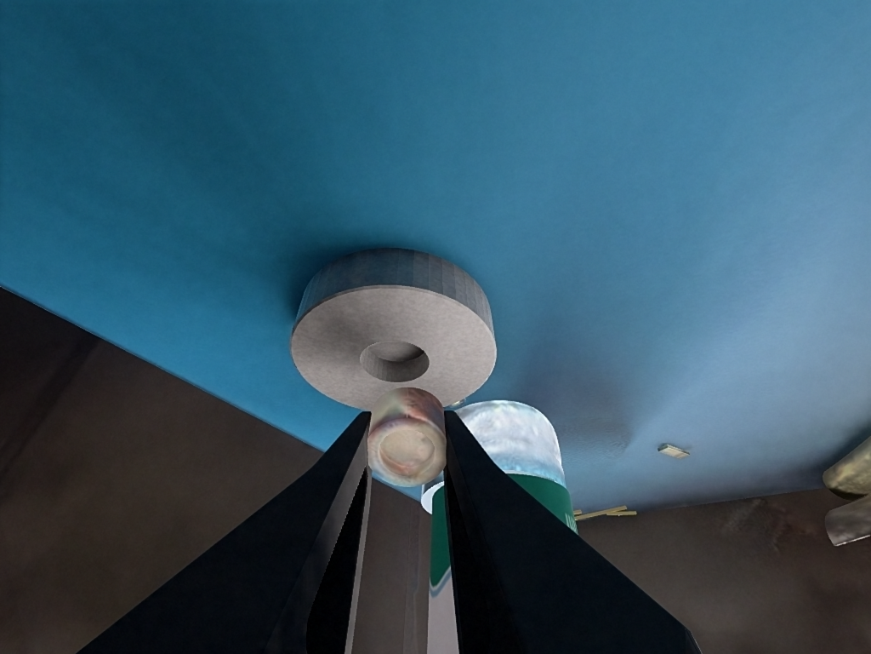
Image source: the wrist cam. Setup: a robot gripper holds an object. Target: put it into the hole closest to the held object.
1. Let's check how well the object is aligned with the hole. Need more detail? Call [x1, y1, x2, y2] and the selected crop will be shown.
[290, 330, 480, 520]
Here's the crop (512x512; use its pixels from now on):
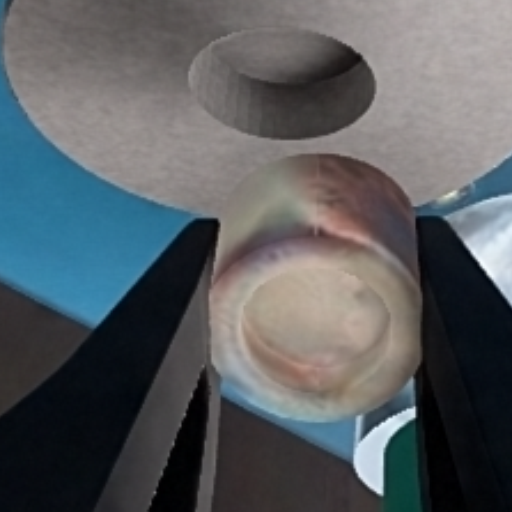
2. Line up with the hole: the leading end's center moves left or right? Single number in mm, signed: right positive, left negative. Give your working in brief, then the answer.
Leading end at (318, 235), hole at (282, 87)
Gap along the axis ≈ 19.8 mm
Pushed straight in, it lands at (324, 91)
Its miss has a component of 42.1 px right
Scale that way ≈ 8.22 px/mm
Offset = 42.1 / 8.22 = 5.1 mm
So: -5.1
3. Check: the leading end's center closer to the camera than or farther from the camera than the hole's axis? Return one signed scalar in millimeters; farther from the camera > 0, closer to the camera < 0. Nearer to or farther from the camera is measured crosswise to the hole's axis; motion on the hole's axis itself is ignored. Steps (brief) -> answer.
Leading end at (318, 235), hole at (282, 87)
Gap along the axis ≈ 19.8 mm
Pushed straight in, it lands at (324, 91)
Its miss has a component of 1.9 px farther from the camera
Scale that way ≈ 4.96 px/mm
Offset = 1.9 / 4.96 = 0.4 mm
So: 0.4
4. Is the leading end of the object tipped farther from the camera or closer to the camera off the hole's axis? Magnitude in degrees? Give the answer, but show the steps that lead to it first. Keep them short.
If it were straight, the object would be seen about 61° from end-on
It's seen about 37° from end-on
Its back end leans 61 - 37 = 24° closer to the camera, so its leading end points farther from the camera
So: 24° farther
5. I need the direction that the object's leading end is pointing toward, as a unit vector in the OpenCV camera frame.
[-0.03, -0.41, 0.91]
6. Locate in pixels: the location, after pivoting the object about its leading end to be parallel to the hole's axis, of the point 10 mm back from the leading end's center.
(315, 321)
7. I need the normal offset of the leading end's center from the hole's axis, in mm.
5.1
